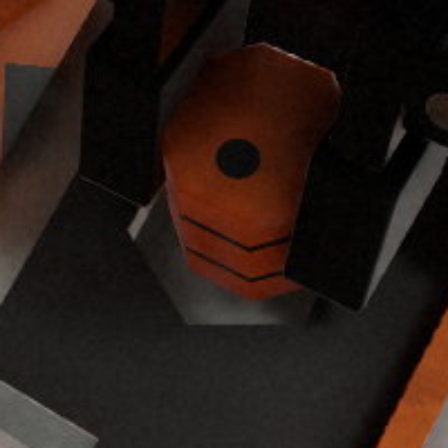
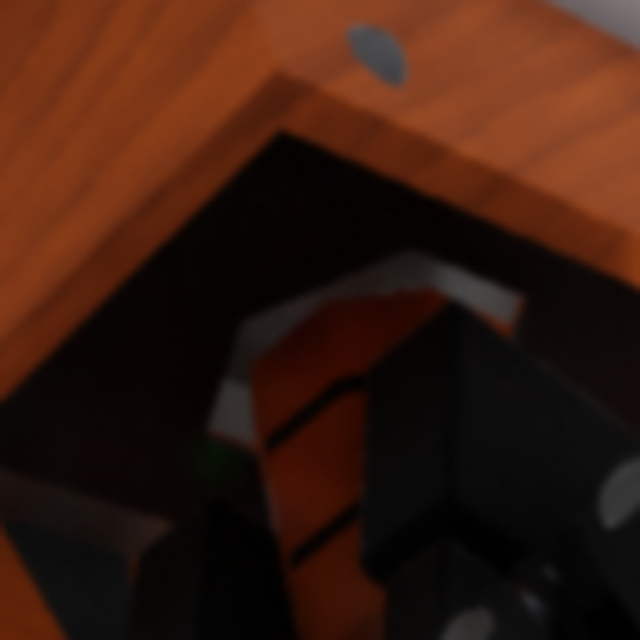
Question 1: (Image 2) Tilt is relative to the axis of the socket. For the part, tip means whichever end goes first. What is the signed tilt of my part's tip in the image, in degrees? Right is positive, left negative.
6°
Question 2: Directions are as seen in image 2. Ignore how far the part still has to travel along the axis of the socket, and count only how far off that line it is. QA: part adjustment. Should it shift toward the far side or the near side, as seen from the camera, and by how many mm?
Far side, 1.7 mm
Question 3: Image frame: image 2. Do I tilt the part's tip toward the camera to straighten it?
Yes.
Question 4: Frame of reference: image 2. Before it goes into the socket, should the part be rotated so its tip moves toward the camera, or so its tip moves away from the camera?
It should be rotated so its tip moves toward the camera.
